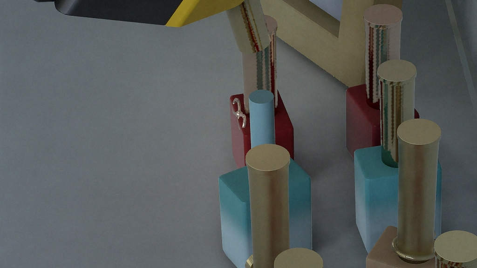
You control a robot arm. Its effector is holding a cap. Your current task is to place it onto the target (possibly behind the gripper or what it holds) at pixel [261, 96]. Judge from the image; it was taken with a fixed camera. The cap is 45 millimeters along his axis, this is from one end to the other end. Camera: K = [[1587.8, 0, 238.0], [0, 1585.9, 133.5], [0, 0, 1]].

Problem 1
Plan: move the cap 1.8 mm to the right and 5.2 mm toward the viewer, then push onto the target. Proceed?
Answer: Not yet. That move goes the wrong way. Swing the cap's rear end 13° to the right, pivoting on its bottom. Move the cap 1.8 mm to the right and 5.2 mm away from the viewer. Then guide it straight on.
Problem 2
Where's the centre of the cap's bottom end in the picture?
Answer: (254, 43)
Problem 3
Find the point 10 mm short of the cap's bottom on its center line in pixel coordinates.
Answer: (247, 20)
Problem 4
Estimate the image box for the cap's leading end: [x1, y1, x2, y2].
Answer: [237, 32, 271, 53]
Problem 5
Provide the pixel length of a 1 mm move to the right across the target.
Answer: 2.7
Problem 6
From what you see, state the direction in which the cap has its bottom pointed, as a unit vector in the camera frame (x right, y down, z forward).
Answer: [0.26, 0.77, 0.59]
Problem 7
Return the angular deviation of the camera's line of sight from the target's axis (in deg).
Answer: 55
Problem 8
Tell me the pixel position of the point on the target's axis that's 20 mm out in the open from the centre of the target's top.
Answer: (259, 51)
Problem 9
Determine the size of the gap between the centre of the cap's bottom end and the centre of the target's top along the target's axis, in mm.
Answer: 27.2
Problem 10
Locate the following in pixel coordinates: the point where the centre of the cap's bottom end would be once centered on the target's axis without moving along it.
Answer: (258, 35)
